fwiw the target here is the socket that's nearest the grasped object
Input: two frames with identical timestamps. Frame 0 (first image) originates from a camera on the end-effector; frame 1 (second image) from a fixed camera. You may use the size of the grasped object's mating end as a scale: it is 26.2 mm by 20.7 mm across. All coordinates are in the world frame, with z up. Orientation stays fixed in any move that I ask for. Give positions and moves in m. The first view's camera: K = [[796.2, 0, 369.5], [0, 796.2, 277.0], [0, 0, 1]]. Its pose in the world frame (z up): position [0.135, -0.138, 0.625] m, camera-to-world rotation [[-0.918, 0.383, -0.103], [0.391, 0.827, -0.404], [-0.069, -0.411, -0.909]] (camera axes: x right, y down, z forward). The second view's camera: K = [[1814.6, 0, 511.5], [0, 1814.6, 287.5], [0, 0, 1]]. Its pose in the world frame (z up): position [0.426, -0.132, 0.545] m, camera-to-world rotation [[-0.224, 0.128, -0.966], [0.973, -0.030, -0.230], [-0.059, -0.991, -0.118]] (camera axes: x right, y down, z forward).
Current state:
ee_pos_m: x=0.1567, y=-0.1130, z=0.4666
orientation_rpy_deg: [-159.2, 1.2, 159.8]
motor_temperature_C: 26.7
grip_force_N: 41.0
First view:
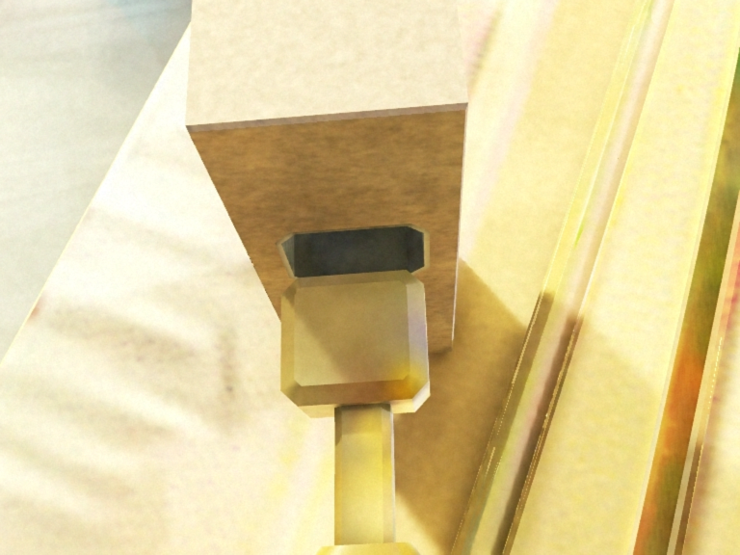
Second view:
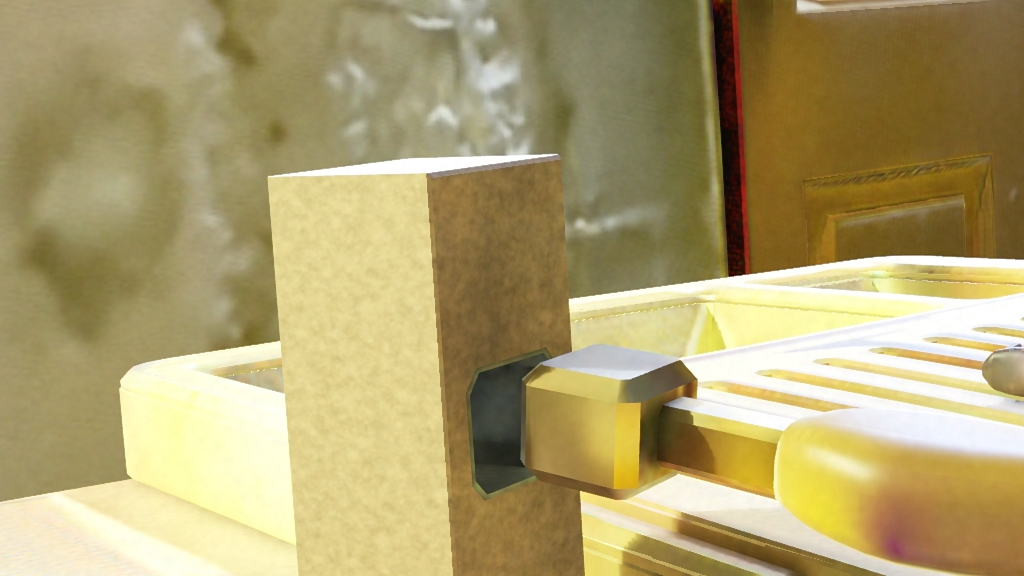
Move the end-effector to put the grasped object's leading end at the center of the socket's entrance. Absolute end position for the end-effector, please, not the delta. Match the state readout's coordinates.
x=0.1539, y=-0.1203, z=0.4635
